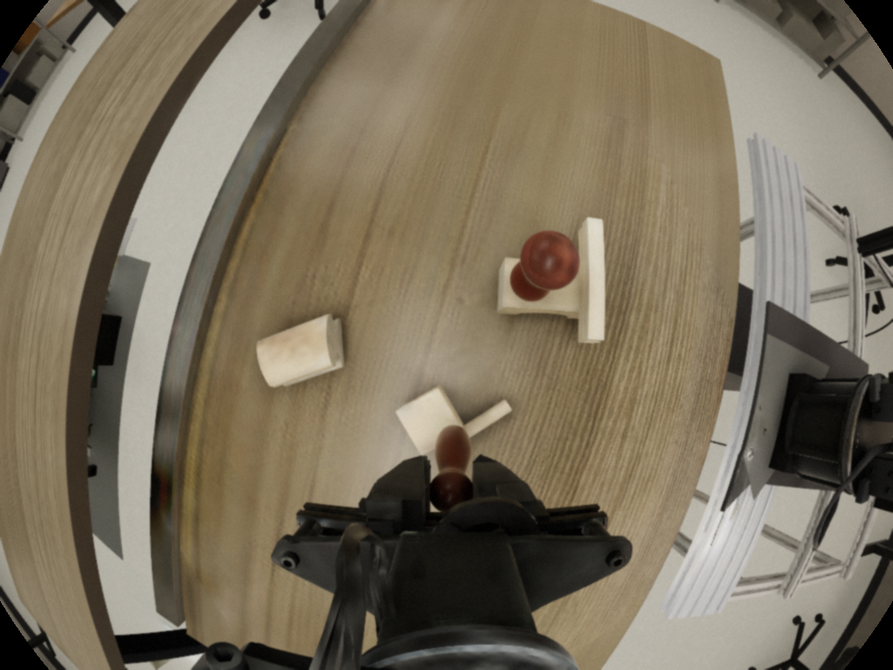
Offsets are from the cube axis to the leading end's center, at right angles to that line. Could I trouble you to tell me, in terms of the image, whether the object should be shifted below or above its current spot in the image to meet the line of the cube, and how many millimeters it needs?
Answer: Above, 8.7 mm
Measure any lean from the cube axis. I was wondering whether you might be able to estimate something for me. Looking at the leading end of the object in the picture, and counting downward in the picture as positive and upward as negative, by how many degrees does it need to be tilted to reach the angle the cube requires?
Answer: +8°
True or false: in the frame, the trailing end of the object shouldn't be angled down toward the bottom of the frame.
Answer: True
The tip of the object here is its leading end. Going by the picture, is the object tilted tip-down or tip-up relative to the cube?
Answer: tip-up
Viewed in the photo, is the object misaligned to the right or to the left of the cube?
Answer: Right
